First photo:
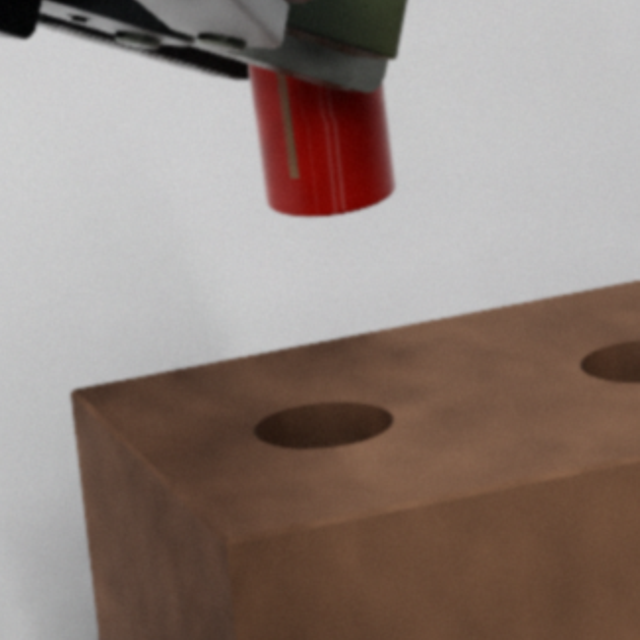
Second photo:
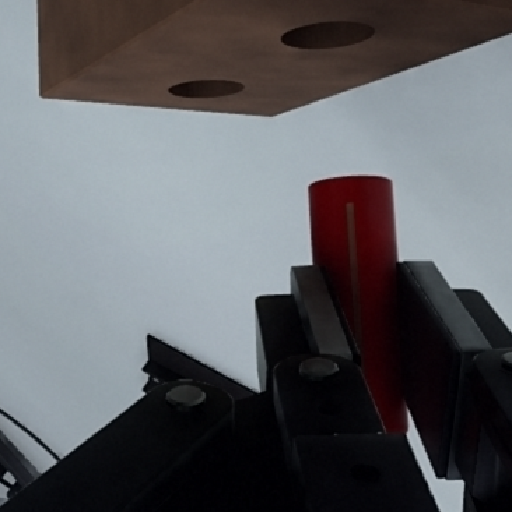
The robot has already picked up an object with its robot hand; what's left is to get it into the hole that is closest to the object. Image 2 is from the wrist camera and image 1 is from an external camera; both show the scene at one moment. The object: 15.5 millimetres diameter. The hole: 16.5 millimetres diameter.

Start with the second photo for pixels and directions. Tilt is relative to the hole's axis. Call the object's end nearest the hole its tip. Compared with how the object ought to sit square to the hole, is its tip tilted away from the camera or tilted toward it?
Away from the camera

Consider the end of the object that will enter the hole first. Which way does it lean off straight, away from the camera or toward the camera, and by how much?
Away from the camera, 3.5°

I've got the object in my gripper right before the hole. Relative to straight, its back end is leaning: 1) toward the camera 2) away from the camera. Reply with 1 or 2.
1

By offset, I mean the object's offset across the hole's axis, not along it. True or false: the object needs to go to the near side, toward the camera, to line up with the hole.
True

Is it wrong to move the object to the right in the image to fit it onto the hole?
Yes

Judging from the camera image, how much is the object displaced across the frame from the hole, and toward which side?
2.4 mm toward the right

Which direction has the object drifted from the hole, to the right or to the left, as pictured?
It has drifted to the right.
